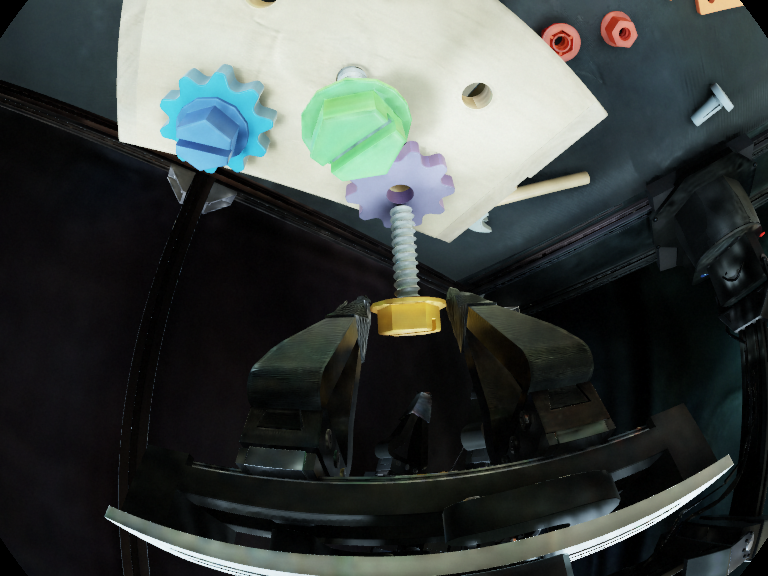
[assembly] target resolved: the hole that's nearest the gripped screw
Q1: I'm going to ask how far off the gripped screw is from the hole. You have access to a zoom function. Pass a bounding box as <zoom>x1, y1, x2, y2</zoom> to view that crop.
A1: <zoom>330, 160, 470, 300</zoom>
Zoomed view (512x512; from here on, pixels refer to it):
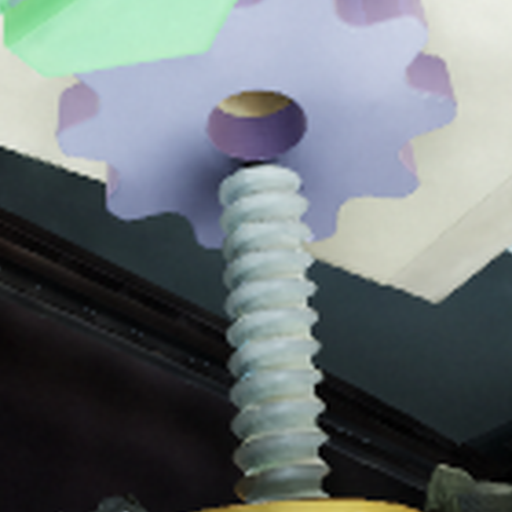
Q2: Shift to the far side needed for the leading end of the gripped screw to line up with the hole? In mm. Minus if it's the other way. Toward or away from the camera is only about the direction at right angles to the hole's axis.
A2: -4.4
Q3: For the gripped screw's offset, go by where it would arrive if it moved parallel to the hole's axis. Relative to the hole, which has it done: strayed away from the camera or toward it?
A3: away
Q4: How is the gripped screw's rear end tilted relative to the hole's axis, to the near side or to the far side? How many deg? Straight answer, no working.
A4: far side, 14°
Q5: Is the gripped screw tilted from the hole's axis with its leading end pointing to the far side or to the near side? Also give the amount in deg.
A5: near side, 14°
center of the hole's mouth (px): (256, 126)
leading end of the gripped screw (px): (259, 182)
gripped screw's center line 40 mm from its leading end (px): (279, 473)
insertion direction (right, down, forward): [-0.03, -0.88, 0.47]
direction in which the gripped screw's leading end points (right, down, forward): [-0.04, -0.97, 0.24]
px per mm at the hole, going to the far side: 5.2
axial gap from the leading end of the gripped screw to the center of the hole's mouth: 6.2 mm
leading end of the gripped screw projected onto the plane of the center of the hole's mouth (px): (256, 148)
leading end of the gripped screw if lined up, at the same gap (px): (259, 159)
